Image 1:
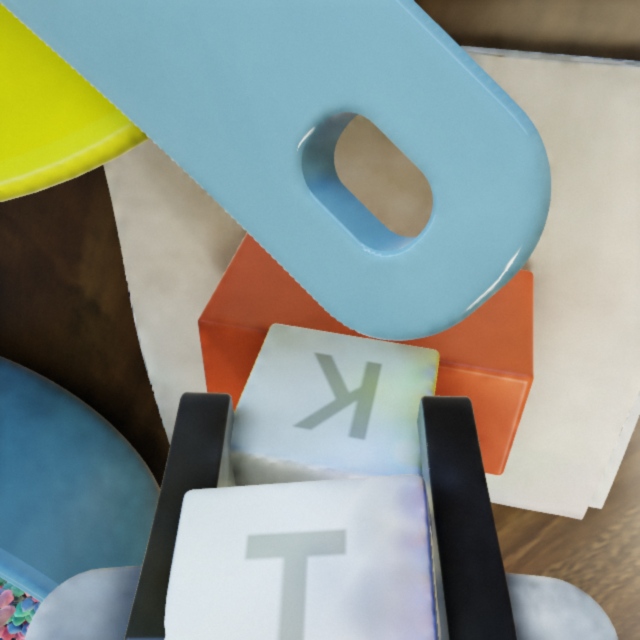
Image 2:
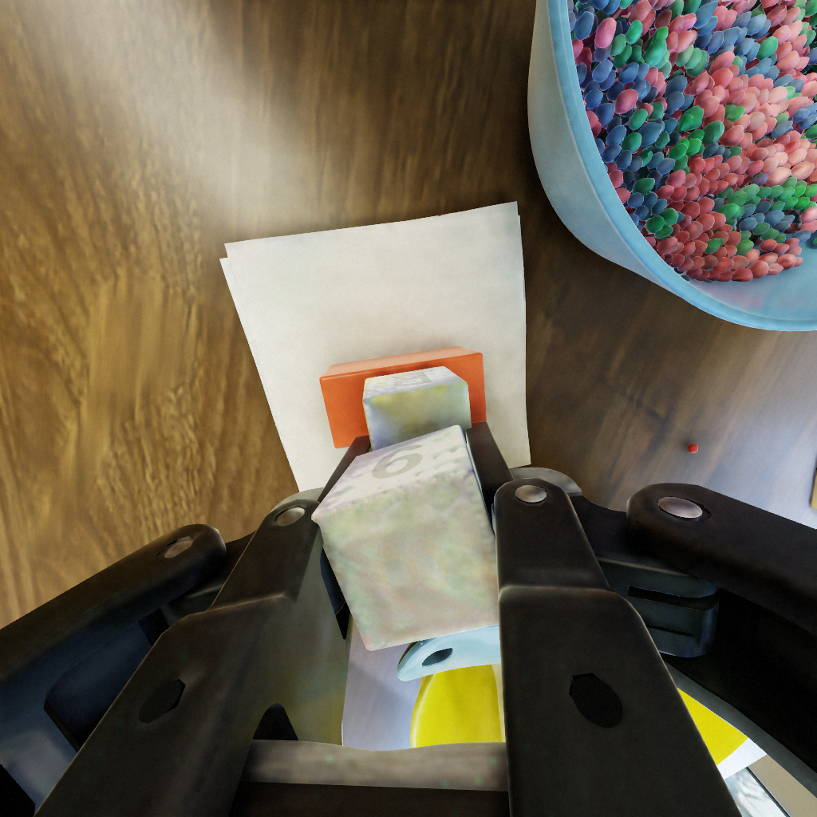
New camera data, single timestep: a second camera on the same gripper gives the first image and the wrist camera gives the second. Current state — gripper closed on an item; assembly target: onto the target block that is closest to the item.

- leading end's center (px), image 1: [322, 532]
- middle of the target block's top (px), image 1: [316, 524]
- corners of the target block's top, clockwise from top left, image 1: [216, 447], [422, 487], [403, 592], [232, 553]
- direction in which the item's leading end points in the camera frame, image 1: [0.03, -0.75, 0.67]
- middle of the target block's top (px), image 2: [422, 439]
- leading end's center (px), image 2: [423, 489]
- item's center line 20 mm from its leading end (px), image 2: [419, 534]
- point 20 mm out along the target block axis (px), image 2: [437, 473]
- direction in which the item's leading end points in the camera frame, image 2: [0.09, -0.20, 0.98]
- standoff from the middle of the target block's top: 0.008 m
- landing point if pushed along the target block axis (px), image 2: [419, 475]
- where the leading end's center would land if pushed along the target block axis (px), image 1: [334, 485]

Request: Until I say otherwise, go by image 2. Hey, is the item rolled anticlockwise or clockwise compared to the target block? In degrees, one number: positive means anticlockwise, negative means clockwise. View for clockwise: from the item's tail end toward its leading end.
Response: 11

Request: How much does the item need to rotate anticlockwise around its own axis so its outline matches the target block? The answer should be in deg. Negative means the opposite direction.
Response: -11

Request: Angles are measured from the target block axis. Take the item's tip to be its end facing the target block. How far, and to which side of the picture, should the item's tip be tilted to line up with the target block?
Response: 10° to the left

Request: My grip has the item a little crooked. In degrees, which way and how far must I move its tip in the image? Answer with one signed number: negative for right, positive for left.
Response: 10°

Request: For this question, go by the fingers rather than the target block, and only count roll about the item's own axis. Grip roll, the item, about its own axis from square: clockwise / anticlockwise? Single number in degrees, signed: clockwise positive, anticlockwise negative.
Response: -10

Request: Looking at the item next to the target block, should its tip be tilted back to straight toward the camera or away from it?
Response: Its tip should be tilted back toward the camera.

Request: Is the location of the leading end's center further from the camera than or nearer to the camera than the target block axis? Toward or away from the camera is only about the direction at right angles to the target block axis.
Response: further

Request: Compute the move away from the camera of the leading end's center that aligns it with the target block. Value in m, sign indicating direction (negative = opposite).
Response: -0.011
